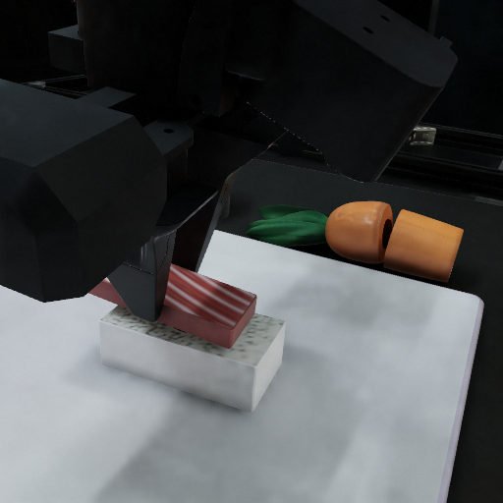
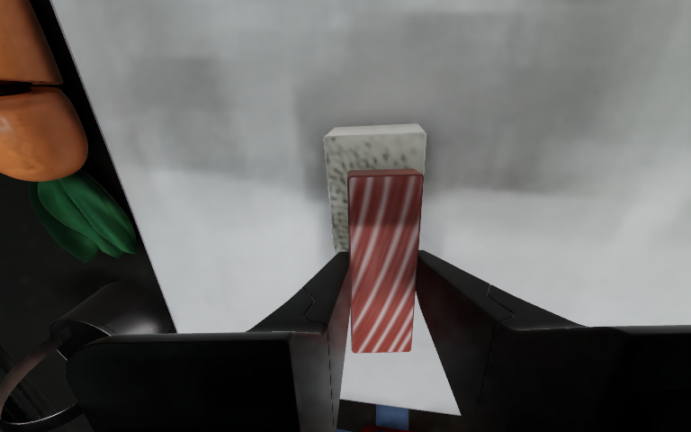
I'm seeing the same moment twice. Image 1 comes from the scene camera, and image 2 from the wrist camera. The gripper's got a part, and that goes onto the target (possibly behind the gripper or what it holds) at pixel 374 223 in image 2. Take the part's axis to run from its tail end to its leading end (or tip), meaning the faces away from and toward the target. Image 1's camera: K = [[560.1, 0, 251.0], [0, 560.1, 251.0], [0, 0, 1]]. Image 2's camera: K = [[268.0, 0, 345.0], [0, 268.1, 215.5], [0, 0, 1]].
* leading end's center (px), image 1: (162, 301)
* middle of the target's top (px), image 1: (194, 318)
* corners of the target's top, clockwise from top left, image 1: (97, 318), (144, 281), (287, 319), (256, 366)
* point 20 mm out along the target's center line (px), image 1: (195, 277)
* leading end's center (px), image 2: (379, 260)
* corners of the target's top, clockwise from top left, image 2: (322, 135), (427, 131), (416, 293), (336, 290)
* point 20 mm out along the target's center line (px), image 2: (373, 250)
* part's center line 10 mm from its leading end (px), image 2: (383, 274)
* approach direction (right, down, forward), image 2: [0.13, -0.43, 0.89]
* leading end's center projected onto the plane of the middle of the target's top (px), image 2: (379, 253)
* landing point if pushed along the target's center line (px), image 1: (162, 312)

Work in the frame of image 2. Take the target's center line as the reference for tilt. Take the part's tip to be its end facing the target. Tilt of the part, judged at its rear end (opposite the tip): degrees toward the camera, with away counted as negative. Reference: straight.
6°

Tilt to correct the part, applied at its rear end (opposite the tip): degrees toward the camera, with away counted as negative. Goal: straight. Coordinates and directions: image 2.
-6°

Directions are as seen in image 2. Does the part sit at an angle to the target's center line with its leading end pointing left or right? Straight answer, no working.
left

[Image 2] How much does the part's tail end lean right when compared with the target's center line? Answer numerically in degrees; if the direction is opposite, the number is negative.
+8

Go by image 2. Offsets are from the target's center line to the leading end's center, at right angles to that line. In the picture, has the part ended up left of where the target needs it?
No

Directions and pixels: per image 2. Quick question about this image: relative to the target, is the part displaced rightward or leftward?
It's displaced rightward.

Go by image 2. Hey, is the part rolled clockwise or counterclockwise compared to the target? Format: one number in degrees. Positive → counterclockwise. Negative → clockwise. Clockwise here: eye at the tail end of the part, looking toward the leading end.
-1

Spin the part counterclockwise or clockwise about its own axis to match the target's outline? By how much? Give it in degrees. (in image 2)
counterclockwise, 1 degree

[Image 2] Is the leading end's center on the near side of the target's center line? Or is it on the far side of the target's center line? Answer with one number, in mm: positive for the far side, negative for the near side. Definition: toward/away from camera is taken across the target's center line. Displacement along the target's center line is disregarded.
+14.0

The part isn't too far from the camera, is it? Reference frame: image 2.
Yes, it is.
